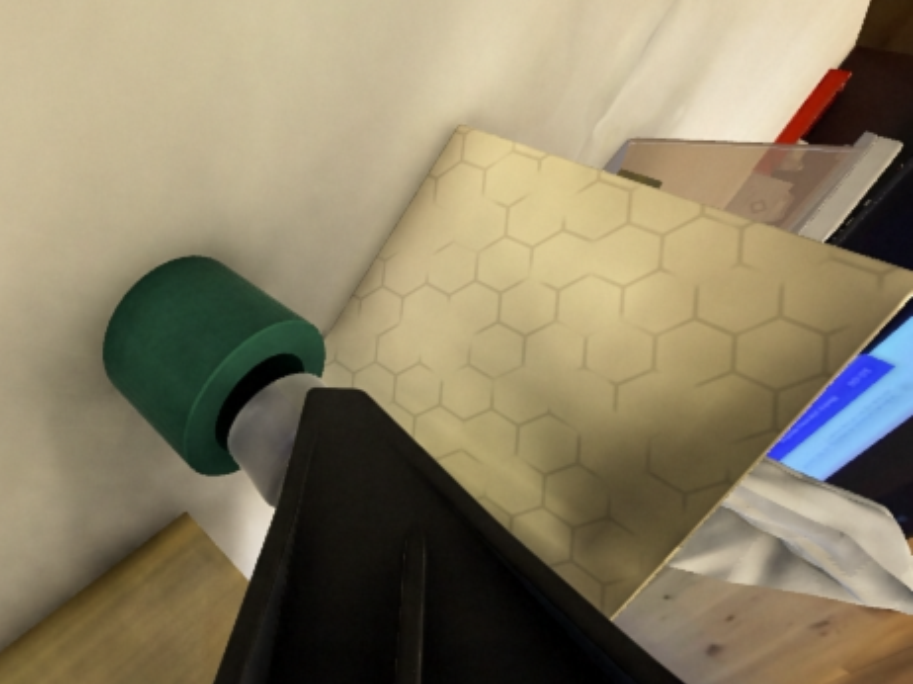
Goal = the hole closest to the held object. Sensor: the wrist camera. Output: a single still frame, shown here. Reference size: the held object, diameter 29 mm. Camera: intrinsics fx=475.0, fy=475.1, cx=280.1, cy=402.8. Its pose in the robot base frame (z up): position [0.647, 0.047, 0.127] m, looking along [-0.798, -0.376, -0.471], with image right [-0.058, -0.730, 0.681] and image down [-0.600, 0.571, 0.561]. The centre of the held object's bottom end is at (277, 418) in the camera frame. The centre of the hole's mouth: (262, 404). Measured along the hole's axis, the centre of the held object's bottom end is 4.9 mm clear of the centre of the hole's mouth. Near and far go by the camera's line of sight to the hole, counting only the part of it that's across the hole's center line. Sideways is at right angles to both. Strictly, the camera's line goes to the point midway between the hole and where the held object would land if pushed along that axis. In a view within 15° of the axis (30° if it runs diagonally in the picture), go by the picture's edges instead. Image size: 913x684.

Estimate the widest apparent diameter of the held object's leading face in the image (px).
116 px

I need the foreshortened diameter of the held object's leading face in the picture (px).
61 px

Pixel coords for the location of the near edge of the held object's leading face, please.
(251, 395)

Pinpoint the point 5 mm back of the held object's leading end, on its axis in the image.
(288, 431)

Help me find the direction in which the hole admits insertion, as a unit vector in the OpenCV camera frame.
[-0.68, -0.56, 0.47]

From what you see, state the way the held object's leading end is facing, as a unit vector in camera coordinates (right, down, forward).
[-0.56, -0.63, 0.54]

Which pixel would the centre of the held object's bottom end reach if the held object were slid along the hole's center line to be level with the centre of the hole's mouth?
(264, 407)

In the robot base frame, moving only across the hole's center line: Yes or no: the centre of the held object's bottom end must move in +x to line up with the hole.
yes

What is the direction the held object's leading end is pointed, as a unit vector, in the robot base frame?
[-0.03, -0.16, -0.99]

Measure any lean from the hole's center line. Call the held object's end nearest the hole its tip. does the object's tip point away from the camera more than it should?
yes

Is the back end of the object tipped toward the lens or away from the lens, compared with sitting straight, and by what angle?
Toward the lens, 5°

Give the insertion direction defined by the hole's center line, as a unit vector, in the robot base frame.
[0.00, 0.00, -1.00]

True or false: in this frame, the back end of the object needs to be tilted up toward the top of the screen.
True

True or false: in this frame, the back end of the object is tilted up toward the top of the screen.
False

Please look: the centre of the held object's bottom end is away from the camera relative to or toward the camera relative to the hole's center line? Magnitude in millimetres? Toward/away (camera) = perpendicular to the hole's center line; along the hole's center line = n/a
away, 2.0 mm

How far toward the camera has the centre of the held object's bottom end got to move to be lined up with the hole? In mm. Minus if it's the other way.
2.0

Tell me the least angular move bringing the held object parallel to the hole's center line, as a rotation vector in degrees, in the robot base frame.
[9, -2, 0]
